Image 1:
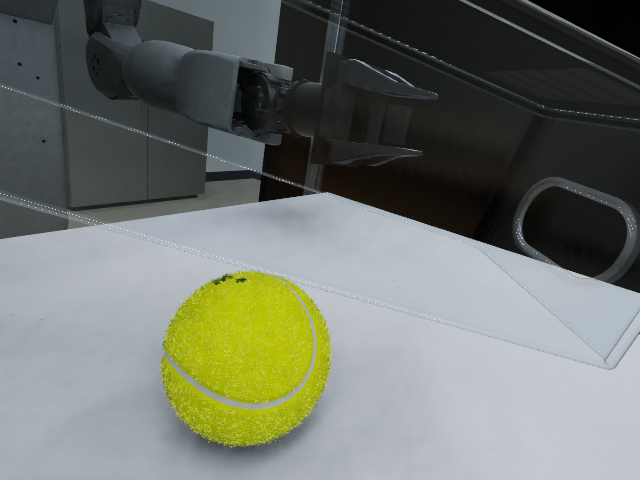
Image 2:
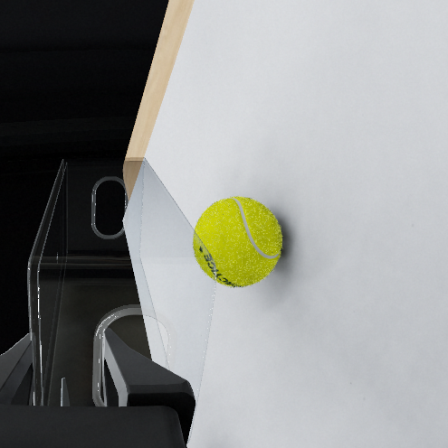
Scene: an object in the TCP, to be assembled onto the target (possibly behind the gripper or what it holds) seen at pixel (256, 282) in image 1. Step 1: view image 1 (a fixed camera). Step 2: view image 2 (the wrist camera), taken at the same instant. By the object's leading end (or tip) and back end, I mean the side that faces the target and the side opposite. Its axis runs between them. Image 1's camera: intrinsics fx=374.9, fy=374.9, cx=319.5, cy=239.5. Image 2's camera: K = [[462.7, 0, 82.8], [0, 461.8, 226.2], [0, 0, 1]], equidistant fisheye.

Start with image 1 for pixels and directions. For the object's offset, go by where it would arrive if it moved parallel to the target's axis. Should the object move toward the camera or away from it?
toward
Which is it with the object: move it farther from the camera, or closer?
Move it closer to the camera, 3 mm.
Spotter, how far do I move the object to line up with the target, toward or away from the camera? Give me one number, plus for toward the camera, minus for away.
+3 mm
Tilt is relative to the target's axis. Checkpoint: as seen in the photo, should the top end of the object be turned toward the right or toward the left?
left
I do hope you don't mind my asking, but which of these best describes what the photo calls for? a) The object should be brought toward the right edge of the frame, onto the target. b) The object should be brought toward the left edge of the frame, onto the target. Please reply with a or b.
a
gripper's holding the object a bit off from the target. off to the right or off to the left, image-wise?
to the left
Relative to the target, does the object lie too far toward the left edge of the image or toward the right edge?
It lies too far toward the left edge.
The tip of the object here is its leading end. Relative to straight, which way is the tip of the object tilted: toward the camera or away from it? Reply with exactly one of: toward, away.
away
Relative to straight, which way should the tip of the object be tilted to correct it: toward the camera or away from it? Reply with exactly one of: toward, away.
toward
